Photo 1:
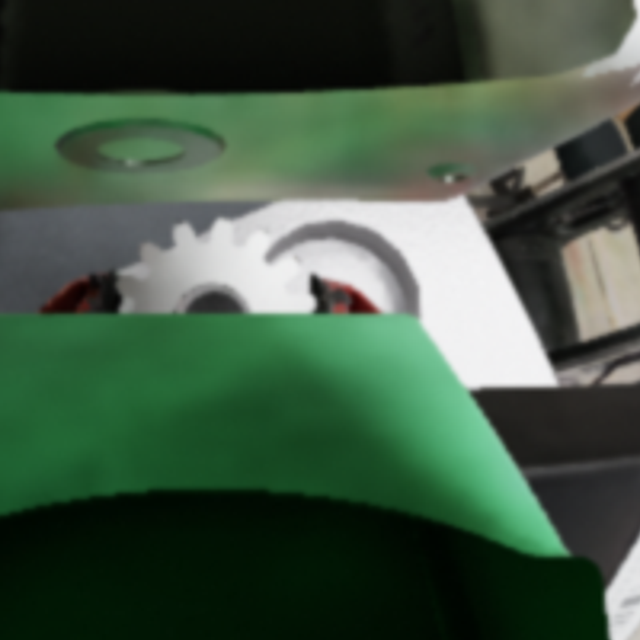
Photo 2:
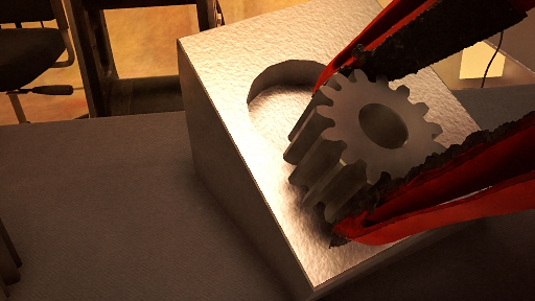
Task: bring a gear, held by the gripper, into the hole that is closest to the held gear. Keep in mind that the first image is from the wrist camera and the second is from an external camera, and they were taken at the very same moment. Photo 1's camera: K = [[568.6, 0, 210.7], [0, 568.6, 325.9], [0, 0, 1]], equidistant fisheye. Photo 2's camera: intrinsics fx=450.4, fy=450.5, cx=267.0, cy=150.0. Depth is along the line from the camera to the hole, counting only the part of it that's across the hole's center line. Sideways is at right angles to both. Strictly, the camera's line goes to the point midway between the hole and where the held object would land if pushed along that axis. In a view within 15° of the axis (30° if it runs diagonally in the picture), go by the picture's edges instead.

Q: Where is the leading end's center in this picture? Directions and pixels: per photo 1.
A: (214, 322)
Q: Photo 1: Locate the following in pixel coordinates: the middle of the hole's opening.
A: (336, 302)
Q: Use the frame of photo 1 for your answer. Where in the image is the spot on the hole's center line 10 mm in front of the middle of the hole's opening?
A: (342, 292)
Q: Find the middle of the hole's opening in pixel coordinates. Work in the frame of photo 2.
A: (307, 106)
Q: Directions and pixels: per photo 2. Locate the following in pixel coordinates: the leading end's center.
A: (343, 169)
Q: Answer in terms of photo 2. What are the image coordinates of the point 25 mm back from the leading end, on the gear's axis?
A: (383, 126)
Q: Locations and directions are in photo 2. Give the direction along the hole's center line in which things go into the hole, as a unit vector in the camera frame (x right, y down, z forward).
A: [-0.13, 0.49, 0.86]
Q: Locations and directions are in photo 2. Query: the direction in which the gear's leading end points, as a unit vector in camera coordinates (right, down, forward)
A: [-0.32, 0.53, 0.79]
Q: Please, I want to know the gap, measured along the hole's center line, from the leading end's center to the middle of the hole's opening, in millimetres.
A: 8.6 mm
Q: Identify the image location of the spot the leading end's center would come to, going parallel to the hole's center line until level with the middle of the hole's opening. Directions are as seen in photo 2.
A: (336, 180)
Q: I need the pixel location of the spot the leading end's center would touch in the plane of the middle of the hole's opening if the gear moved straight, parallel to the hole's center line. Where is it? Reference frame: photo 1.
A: (217, 329)
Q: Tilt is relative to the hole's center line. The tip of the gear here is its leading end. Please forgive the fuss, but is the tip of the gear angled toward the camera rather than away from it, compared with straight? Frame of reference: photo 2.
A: Yes
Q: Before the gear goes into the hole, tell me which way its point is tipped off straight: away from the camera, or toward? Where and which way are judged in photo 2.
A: Toward
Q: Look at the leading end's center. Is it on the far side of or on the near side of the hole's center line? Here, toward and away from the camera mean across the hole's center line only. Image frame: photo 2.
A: near side
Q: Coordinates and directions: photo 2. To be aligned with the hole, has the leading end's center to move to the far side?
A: yes
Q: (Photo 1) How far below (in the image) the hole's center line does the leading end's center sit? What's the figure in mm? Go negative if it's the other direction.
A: 6.5
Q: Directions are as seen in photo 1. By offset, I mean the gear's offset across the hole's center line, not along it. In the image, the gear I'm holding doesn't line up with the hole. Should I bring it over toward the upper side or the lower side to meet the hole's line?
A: upper
